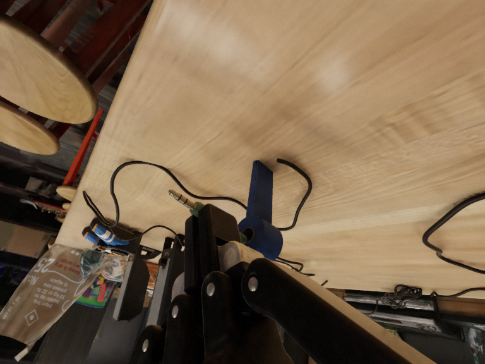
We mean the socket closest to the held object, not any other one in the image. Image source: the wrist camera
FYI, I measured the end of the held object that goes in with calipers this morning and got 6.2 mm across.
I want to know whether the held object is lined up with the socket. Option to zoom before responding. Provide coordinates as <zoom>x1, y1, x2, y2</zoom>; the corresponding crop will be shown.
<zoom>200, 200, 300, 300</zoom>
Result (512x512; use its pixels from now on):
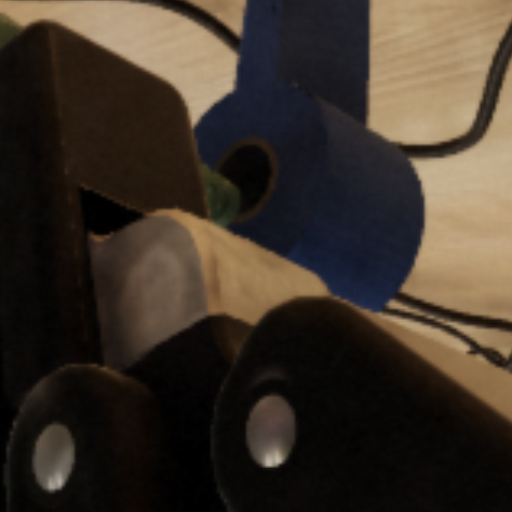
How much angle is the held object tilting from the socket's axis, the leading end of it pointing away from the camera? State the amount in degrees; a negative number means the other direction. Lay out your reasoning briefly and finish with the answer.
If it were straight, the held object would be seen about 47° from end-on
It's seen about 55° from end-on
Its tail end leans 55 - 47 = 8° farther from the camera, so its leading end points closer to the camera
Answer: -8
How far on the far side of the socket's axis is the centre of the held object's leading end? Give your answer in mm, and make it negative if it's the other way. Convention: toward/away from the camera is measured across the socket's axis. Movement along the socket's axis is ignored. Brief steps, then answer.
Leading end at [222, 209], socket at [242, 179]
Gap along the axis ≈ 2.4 mm
Pushed straight in, it lands at [236, 215]
Its miss has a component of 10.3 px closer to the camera
Scale that way ≈ 6.18 px/mm
Offset = 10.3 / 6.18 = 1.7 mm
Answer: -1.7
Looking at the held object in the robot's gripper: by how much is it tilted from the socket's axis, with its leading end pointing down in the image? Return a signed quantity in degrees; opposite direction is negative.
6
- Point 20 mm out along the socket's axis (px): [117, 115]
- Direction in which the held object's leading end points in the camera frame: [0.69, 0.57, 0.45]
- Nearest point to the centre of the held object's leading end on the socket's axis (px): [228, 172]
